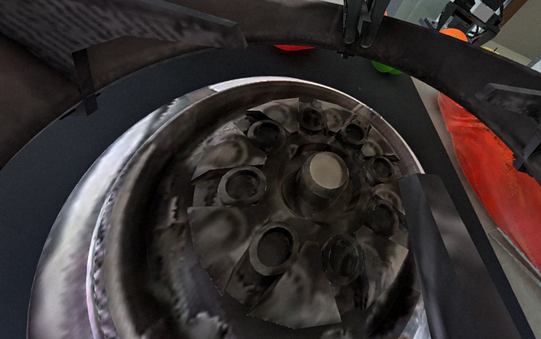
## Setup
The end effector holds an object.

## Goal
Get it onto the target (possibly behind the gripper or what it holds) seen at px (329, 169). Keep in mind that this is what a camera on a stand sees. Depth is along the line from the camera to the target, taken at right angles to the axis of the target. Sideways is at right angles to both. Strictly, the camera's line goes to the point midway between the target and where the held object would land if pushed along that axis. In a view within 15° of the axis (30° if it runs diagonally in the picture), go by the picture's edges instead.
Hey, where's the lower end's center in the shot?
x=349, y=149
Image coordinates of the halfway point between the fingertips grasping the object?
x=356, y=44
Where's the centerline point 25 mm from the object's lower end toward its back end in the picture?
x=364, y=110
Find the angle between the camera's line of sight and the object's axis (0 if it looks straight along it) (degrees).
44°
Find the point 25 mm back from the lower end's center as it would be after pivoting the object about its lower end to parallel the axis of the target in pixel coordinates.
x=373, y=118
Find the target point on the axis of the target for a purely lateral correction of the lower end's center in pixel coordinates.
x=354, y=135
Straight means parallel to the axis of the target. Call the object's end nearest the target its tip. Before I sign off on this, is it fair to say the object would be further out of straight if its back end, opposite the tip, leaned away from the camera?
Yes
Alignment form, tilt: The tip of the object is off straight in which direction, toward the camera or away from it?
The tip is off straight by 3° toward the camera.
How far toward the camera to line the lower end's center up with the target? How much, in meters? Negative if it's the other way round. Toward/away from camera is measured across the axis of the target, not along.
-0.0092
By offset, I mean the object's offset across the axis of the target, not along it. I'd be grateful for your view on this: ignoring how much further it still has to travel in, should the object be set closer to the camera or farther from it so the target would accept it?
farther
